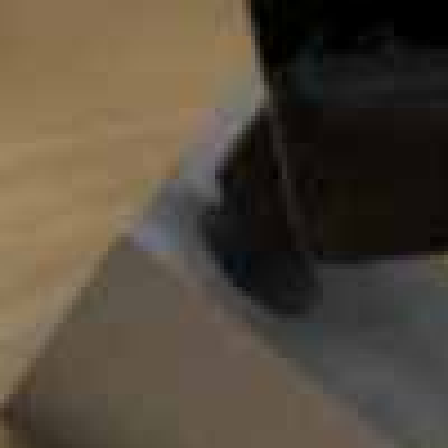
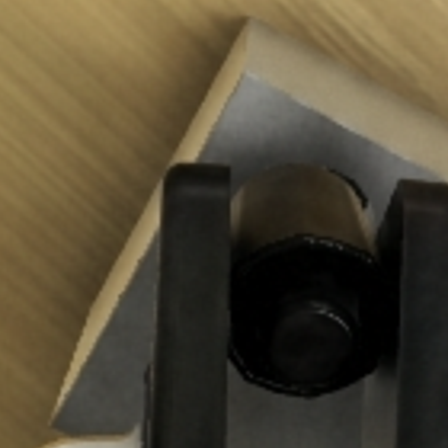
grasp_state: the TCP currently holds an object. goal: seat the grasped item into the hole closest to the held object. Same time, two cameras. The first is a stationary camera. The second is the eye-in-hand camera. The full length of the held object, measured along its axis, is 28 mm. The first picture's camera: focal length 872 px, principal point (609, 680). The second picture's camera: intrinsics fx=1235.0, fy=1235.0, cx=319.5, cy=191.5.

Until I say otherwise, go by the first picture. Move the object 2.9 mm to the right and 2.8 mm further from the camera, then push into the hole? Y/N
No. Swing the object's tail end 3 degrees to the left and 5 degrees nearer to the camera, pivoting on its leading end. Then make that move, and slide it straight in.
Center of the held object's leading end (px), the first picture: (269, 217)
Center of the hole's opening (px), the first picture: (265, 261)
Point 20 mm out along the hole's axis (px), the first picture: (348, 160)
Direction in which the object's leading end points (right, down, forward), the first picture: [-0.79, 0.44, 0.44]
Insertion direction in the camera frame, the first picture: [-0.75, 0.41, 0.52]
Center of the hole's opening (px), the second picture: (300, 237)
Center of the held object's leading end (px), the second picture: (295, 226)
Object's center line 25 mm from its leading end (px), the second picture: (308, 332)
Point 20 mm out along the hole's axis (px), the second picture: (304, 300)
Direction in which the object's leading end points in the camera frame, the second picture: [-0.07, -0.39, 0.92]
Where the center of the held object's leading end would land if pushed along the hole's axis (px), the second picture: (294, 206)
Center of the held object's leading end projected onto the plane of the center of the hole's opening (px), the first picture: (240, 254)
